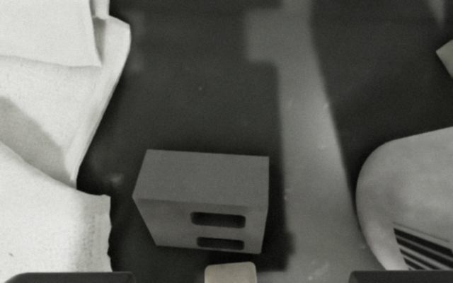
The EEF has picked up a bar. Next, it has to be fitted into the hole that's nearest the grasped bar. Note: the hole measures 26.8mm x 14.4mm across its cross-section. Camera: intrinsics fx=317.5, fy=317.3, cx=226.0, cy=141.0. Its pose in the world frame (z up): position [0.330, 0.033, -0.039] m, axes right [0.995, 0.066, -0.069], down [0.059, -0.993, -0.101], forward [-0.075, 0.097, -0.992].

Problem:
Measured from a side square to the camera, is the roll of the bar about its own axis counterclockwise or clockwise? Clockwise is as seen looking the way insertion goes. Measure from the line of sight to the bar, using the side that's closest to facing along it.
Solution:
Counterclockwise
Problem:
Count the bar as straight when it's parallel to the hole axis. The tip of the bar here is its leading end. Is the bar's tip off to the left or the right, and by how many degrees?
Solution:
The left, 8°
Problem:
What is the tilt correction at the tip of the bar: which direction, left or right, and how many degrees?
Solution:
Right, 8°
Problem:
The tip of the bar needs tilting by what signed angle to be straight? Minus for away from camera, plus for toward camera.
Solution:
+9°
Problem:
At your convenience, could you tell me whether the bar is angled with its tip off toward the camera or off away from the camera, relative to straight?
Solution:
Away
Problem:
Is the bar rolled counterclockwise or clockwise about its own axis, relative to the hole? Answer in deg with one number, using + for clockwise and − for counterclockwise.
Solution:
-5
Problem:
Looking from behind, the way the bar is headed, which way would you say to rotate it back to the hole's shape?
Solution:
Clockwise.
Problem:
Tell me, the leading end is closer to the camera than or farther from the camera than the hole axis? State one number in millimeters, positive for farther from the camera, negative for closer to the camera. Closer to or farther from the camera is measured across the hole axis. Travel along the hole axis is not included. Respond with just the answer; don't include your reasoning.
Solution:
-3.3
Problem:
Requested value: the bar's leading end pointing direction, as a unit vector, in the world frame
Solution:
[-0.14, 0.74, -0.66]
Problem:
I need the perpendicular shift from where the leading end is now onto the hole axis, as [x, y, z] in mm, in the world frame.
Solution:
[-6.8, -1.6, -2.4]
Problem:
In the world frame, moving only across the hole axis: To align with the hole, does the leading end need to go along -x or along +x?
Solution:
-x
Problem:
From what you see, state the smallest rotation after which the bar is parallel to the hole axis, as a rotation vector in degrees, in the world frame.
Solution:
[8, -5, -7]
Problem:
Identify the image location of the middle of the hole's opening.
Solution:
(220, 243)
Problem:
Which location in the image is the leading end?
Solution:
(230, 267)
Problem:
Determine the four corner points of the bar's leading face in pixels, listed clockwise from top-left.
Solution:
(205, 264), (253, 259), (254, 270), (208, 275)
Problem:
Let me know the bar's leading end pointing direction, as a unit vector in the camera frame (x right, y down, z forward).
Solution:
[-0.05, -0.67, 0.74]
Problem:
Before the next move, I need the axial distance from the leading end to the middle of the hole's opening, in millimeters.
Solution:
13.1
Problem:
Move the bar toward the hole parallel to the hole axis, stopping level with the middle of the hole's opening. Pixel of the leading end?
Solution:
(232, 242)
